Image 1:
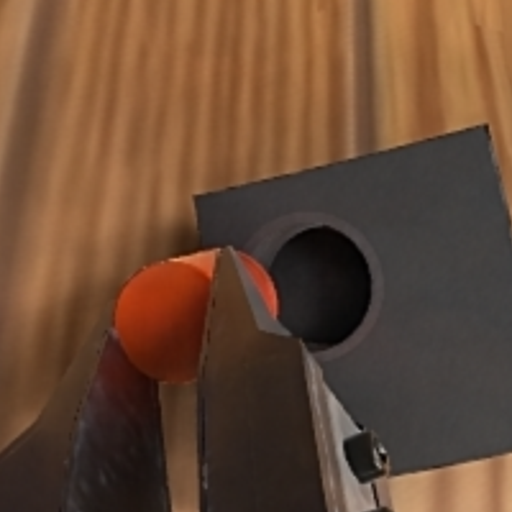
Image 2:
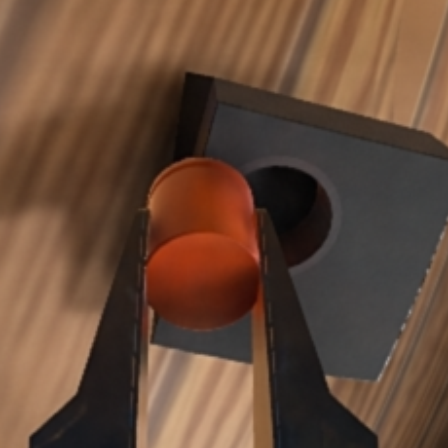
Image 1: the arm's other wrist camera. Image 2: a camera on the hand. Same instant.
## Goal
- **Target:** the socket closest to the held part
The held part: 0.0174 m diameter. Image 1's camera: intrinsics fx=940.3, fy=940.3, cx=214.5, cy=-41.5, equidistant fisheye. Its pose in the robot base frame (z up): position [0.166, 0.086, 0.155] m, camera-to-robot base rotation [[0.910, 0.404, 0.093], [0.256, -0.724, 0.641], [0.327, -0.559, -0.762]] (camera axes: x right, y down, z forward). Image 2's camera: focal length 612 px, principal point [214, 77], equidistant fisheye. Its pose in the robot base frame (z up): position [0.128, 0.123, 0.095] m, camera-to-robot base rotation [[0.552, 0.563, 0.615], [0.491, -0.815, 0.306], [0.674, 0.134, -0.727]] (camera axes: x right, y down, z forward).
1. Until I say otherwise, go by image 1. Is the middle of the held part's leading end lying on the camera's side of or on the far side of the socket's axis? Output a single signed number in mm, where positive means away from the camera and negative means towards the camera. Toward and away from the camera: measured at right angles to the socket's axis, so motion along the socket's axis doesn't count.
13.2

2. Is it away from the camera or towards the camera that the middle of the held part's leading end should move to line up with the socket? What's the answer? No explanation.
Towards

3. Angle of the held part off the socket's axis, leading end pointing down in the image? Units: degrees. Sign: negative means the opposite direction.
-4

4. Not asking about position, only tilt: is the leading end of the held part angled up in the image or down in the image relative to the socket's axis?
Up
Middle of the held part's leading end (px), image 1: [221, 304]
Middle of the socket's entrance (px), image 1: [306, 287]
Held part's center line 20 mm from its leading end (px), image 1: [180, 320]
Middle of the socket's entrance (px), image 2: [275, 220]
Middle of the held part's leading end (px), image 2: [200, 204]
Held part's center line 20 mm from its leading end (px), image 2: [202, 269]
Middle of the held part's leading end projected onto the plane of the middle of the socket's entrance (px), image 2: [200, 203]
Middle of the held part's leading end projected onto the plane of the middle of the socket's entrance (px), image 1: [222, 304]

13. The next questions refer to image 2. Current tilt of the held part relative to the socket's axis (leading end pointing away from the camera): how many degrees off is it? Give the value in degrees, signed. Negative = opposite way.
-4

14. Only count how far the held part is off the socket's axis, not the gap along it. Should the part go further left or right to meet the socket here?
right

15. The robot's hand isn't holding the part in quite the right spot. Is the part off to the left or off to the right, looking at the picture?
It's off to the left.
